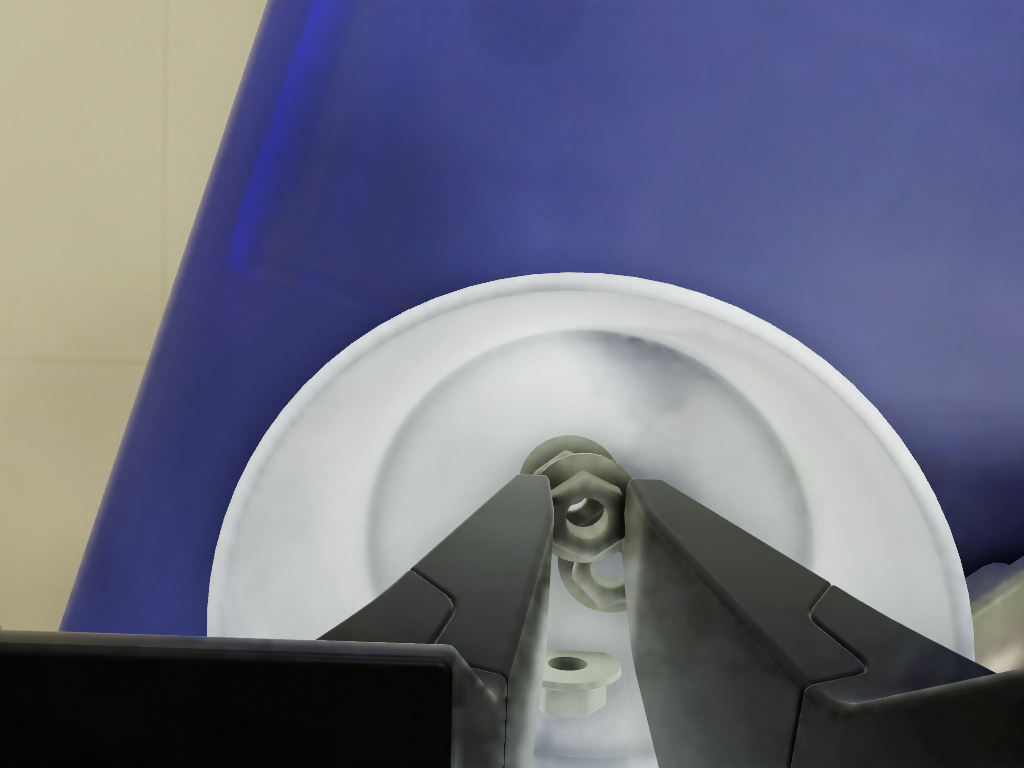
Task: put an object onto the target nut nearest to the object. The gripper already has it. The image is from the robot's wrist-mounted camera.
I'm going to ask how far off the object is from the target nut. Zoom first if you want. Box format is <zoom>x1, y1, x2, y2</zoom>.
<zoom>480, 390, 670, 580</zoom>
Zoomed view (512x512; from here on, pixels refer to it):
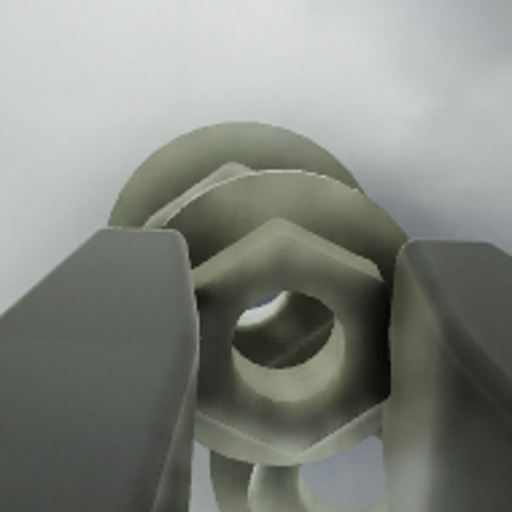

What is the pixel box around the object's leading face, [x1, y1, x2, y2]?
[129, 168, 428, 459]

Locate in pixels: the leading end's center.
(279, 314)

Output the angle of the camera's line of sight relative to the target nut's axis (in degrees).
9°

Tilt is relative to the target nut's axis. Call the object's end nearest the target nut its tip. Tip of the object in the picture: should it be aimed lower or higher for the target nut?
lower

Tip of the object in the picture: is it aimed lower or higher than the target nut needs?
higher

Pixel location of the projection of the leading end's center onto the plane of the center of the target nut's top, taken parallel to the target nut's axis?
(280, 300)

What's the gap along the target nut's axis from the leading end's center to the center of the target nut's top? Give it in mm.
Can't tell exactly from nearly end-on: about 0 to 9 mm. A look from the side would help.

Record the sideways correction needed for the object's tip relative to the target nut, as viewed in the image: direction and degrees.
Right, 6°

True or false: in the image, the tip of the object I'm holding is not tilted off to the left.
False

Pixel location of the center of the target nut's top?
(239, 275)

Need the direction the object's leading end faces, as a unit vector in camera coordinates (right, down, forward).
[0.00, -0.15, 0.99]

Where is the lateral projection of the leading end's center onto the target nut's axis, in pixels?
(236, 289)

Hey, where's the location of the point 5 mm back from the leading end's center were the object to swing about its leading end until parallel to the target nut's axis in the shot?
(276, 335)

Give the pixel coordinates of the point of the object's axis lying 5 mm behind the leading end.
(288, 346)

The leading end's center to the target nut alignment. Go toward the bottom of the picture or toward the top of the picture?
Up

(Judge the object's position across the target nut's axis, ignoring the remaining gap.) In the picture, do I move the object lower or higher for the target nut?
Move it higher in the picture.

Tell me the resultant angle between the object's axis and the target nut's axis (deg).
8°
